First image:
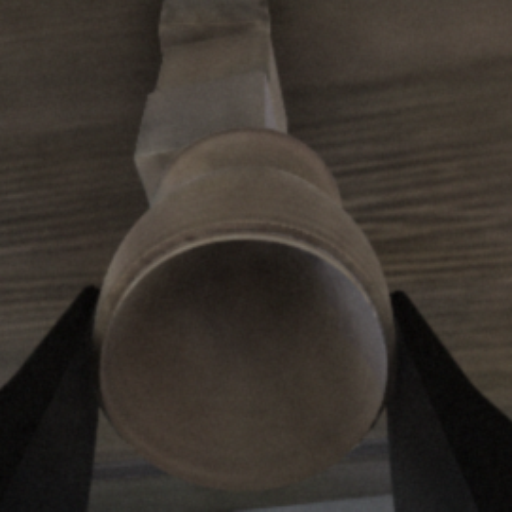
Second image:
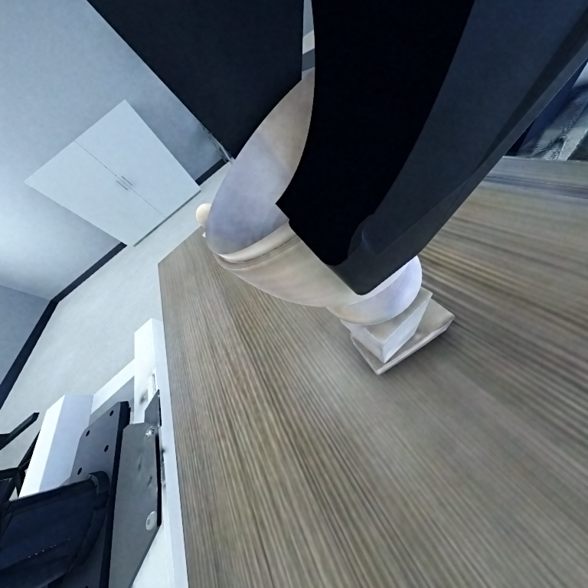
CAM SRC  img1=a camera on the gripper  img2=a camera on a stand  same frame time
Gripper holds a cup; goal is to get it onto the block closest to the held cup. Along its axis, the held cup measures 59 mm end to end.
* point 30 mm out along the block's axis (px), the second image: [374, 251]

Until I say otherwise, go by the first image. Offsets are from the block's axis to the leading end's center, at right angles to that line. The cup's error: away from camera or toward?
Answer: Toward the camera.

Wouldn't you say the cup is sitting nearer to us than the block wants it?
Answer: Yes
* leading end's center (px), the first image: [245, 216]
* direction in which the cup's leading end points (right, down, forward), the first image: [0.00, -0.35, 0.94]
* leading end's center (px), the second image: [363, 279]

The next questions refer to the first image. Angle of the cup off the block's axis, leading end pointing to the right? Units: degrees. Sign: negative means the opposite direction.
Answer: 0
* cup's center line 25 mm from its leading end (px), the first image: [244, 270]
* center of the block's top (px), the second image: [376, 297]
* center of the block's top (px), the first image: [213, 200]

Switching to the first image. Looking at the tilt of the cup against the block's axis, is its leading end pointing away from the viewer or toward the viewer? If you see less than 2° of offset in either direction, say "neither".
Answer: away

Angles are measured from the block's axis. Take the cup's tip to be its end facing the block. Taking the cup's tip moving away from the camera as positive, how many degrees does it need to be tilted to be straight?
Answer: -14°
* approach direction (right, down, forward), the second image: [0.39, 0.48, 0.78]
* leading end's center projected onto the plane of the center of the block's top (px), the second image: [364, 287]
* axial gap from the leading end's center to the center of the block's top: 6.4 mm
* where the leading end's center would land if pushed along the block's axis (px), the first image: [246, 199]

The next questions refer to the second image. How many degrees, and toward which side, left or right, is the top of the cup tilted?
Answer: 12 degrees, left

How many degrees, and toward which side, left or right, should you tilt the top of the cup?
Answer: 12 degrees, right
